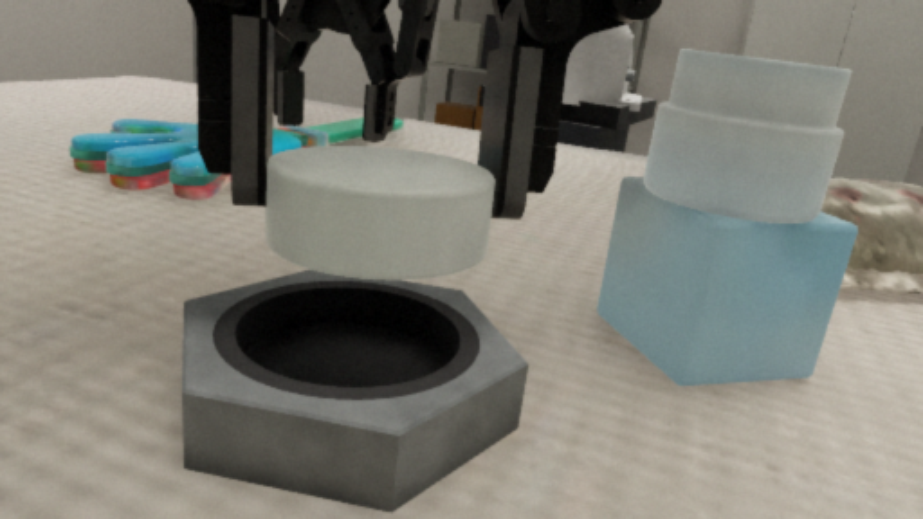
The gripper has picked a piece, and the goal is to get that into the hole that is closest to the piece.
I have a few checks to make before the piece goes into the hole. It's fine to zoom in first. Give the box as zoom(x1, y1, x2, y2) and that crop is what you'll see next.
zoom(80, 20, 540, 480)
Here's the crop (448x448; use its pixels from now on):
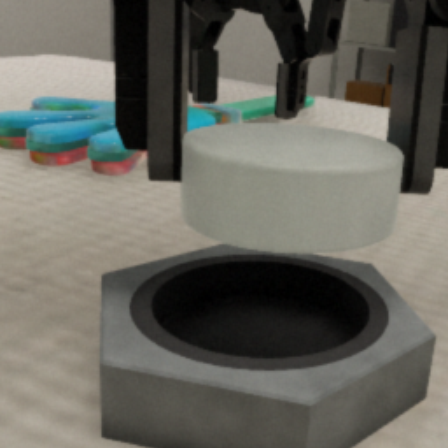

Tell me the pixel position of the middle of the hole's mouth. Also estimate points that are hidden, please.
(263, 302)

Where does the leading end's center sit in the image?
(290, 217)

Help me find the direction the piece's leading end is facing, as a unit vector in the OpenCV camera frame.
[-0.09, 0.95, 0.31]

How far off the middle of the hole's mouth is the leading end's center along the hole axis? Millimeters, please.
23.2 mm

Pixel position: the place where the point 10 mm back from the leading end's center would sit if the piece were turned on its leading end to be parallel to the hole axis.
(293, 176)

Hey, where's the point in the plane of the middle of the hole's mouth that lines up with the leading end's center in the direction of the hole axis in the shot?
(283, 305)

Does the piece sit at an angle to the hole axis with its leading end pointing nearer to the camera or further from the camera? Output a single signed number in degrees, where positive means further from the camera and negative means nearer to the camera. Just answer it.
-1

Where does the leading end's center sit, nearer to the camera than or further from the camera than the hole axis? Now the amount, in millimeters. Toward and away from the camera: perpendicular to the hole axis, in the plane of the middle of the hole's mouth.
1.1 mm nearer

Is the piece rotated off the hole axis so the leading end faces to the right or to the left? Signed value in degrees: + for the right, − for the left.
1
